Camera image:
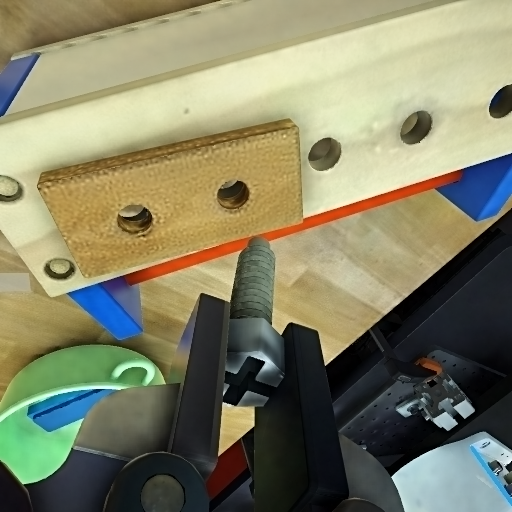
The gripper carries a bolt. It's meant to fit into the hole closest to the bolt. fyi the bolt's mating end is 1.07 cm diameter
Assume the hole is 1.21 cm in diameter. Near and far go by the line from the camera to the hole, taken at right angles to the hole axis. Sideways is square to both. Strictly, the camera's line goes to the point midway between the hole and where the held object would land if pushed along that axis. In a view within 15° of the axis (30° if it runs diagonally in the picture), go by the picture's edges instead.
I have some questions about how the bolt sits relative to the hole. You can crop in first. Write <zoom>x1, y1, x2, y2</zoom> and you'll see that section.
<zoom>150, 160, 360, 370</zoom>
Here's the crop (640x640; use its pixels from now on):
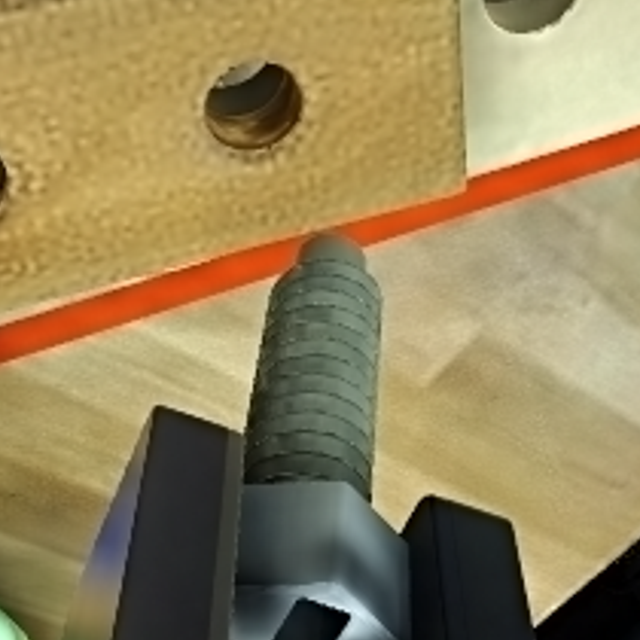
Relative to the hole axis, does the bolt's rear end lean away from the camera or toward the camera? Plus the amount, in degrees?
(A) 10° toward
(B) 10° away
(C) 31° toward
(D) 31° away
A
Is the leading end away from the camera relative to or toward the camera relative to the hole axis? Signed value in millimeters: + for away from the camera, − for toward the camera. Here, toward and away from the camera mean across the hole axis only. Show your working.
Leading end at (331, 261), hole at (254, 108)
Gap along the axis ≈ 33.0 mm
Pushed straight in, it lands at (257, 105)
Its miss has a component of 1.6 px toward the camera
Scale that way ≈ 7.09 px/mm
Offset = 1.6 / 7.09 = 0.2 mm
Final answer: -0.2
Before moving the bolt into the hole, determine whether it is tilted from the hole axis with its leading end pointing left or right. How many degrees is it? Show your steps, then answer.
Leading end at (331, 261)
30 mm back along its center line: (306, 463)
If it were straight, that would be at (429, 468)
The difference has a component of 108.3 px left
At about 12.12 px/mm, that's 108.3 / 12.12 = 8.9 mm
Its rear end leans asin(8.9 / 30) = 17° that way, so its leading end points right
Final answer: right, 17°
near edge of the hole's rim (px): (235, 68)
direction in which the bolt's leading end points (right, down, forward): [0.07, -0.57, 0.82]
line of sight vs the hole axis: 32°
